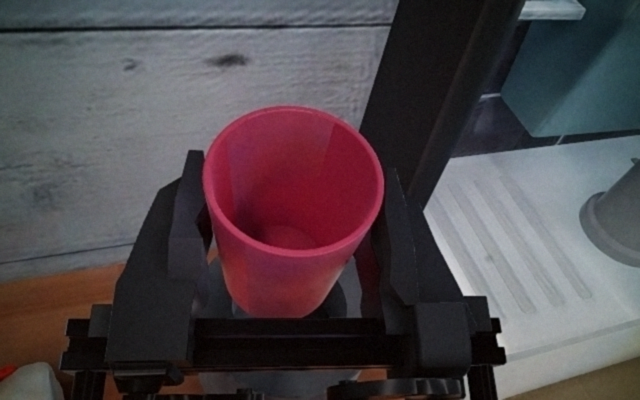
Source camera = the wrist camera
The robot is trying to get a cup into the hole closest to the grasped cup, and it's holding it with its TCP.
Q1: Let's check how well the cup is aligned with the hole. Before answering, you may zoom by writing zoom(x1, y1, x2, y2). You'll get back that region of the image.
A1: zoom(60, 30, 430, 400)
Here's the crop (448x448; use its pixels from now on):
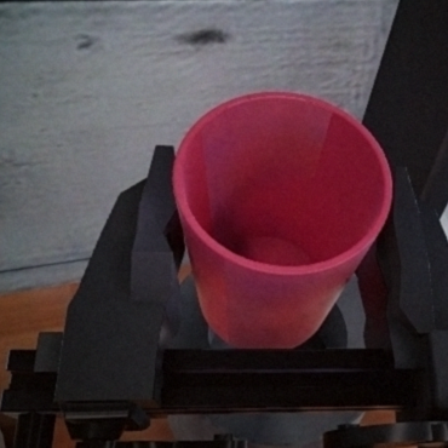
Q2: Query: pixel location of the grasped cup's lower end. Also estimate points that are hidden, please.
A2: [264, 292]
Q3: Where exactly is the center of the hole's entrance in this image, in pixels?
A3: [279, 330]
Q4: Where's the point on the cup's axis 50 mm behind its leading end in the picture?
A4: [282, 187]
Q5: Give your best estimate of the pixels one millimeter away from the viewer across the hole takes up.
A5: 3.0
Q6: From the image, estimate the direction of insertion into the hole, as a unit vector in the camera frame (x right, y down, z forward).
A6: [-0.17, 0.63, 0.75]
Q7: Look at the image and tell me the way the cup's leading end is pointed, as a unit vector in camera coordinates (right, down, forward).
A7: [-0.14, 0.52, 0.84]
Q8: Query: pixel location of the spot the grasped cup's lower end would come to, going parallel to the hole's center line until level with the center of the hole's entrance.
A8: [255, 337]
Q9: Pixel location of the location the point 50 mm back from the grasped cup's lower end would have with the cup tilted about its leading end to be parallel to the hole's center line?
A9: [292, 160]
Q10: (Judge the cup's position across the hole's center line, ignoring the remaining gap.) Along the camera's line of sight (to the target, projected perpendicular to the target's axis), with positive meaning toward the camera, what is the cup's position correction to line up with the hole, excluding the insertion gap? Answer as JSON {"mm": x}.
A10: {"mm": -4}
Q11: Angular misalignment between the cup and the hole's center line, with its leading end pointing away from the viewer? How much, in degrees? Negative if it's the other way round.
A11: 8
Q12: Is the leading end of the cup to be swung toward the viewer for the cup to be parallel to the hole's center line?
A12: yes
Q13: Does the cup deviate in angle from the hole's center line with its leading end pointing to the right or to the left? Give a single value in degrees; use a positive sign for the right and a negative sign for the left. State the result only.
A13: 1
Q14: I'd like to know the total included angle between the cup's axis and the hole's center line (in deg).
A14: 8°
